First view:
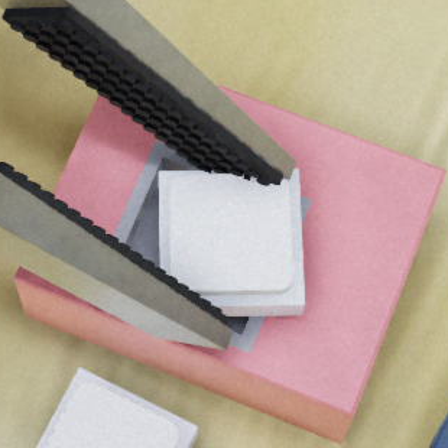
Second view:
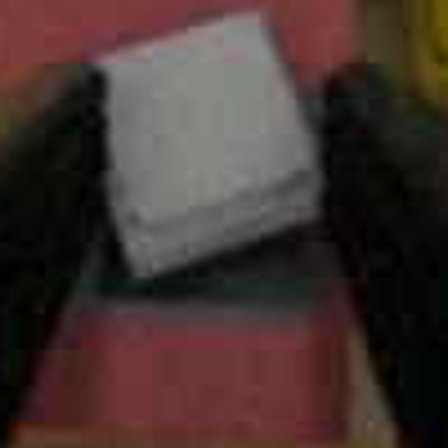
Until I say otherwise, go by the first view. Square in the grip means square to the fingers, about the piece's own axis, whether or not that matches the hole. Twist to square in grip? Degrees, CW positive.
+21°
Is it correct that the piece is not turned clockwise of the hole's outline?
Yes
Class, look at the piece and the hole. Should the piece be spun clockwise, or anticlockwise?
clockwise
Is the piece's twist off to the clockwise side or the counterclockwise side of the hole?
counterclockwise
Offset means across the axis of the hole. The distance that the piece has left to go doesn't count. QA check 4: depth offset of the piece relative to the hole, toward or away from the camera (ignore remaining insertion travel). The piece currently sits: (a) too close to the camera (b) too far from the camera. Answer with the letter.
a
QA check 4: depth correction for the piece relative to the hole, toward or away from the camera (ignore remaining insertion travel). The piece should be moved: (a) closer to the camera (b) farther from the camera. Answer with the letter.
b
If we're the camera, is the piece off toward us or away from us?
toward us
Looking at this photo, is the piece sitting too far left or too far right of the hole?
It's sitting too far right.
